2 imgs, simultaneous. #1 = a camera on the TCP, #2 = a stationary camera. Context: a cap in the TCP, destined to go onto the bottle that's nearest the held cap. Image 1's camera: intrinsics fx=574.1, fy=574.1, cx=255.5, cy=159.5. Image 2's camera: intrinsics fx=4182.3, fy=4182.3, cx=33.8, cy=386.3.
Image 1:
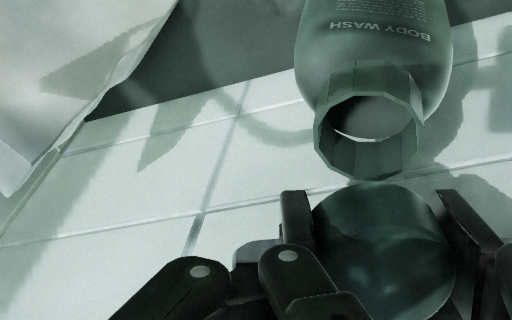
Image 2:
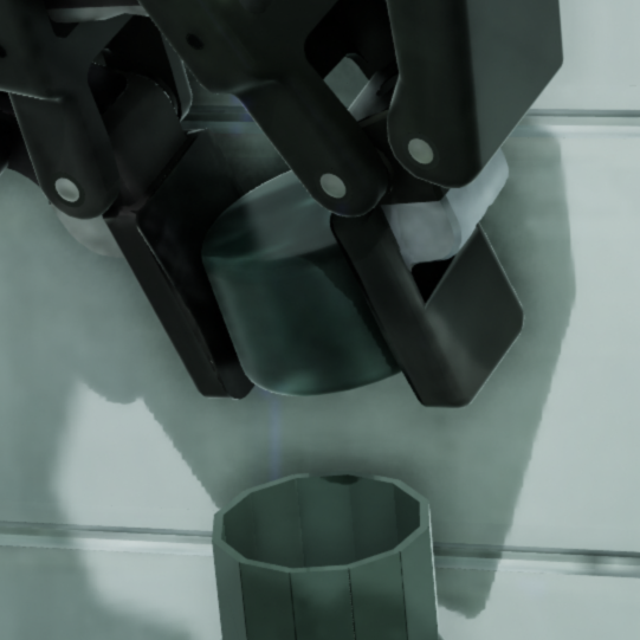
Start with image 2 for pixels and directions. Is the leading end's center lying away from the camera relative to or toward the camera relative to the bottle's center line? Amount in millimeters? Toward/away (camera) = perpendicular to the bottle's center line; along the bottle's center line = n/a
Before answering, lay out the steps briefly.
Image 2: leading end at (363,339), bottle at (320,520)
Image 1: leading end at (368,232), bottle at (367,138)
Let g be the gap along the axis, d the offset away from image 2's camera, and s the offset to the right in image 2
s ≈ 9.1 mm
In image 2 it looks 26.3 mm out along the axis: 0.89 g + 0.45 d = 26.3
In image 1 it looks 0.9 mm across the axis (right is positive): 0.55 d - 0.83 s = 0.9
Solving: g = 21.8 mm, d = 15.4 mm
Answer: 15.4 mm away

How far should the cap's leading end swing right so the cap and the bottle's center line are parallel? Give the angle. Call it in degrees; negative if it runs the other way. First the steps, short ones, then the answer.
Leading end at (363,339)
20 mm back along its center line: (319,224)
If it were straight, that would be at (351,216)
The difference has a component of 32.5 px left
At about 6.79 px/mm, that's 32.5 / 6.79 = 4.8 mm
Its back end leans asin(4.8 / 20) = 14° that way, so its leading end points right
Answer: -14

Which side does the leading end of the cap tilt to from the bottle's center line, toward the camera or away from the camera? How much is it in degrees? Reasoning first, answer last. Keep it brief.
If it were straight, the cap would be seen about 66° from end-on
It's seen about 65° from end-on
Its back end leans 66 - 65 = 1° toward the camera, so its leading end points away from the camera
Answer: 1 degree away

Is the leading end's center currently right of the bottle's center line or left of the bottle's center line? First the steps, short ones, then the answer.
Leading end at (363,339), bottle at (320,520)
Gap along the axis ≈ 21.7 mm
Pushed straight on, it lands at (376,468)
Its miss has a component of 60.8 px right
Scale that way ≈ 6.67 px/mm
Offset = 60.8 / 6.67 = 9.1 mm
Answer: Right
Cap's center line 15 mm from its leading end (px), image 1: (378,265)
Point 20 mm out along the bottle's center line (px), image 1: (366,180)
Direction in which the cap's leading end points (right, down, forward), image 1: [-0.01, -0.46, 0.89]
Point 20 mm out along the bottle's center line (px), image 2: (307,399)
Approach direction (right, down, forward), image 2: [0.12, 0.90, 0.42]
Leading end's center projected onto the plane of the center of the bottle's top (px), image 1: (369,185)

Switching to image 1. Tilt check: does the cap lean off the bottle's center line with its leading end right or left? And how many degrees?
11 degrees left

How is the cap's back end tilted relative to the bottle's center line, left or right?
Right

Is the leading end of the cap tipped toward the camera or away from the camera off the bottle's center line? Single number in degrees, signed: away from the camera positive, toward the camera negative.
9

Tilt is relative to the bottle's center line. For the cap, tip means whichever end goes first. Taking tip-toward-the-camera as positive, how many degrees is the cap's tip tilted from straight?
-9 degrees
